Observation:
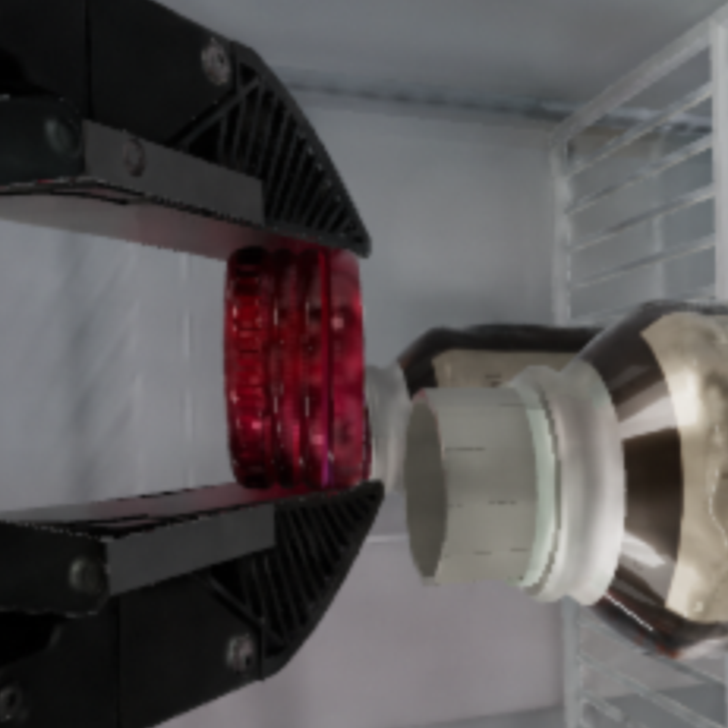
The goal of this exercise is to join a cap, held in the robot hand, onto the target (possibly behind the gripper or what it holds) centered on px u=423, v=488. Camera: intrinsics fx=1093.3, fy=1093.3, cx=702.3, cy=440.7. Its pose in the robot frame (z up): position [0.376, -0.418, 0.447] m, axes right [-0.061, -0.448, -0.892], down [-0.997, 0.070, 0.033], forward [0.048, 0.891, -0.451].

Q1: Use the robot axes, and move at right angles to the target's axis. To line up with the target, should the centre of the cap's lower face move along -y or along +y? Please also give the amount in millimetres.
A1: Can't tell exactly from this view: somewhere between 2.0 mm -y and 8.0 mm +y. I'd look again from closer, or from another side.

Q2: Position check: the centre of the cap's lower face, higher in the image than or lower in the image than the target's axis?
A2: higher

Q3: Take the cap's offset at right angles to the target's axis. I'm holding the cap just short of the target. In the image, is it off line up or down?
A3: up

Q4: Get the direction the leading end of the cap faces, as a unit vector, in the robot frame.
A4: [-0.02, -0.11, -0.99]

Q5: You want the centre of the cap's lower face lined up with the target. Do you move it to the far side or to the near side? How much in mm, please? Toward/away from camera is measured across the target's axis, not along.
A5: Can't tell exactly from this view: somewhere between 7.0 mm to the near side and 3.0 mm to the far side. A closer look or another angle would help.

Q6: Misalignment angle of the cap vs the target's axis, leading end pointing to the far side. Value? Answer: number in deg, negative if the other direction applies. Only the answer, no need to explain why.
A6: -6

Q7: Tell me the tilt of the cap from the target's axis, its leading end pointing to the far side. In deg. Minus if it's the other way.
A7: -6

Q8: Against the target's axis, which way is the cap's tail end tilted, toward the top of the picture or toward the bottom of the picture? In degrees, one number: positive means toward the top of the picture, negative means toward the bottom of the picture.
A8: 1

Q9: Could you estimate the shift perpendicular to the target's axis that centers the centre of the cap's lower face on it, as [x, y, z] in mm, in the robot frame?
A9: [-19.6, 1.9, 0.0]
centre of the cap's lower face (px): (360, 369)
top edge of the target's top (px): (419, 388)
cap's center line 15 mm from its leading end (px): (260, 369)
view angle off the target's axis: 78°
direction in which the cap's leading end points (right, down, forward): [0.94, -0.02, 0.35]

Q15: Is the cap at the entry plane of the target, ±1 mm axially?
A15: no
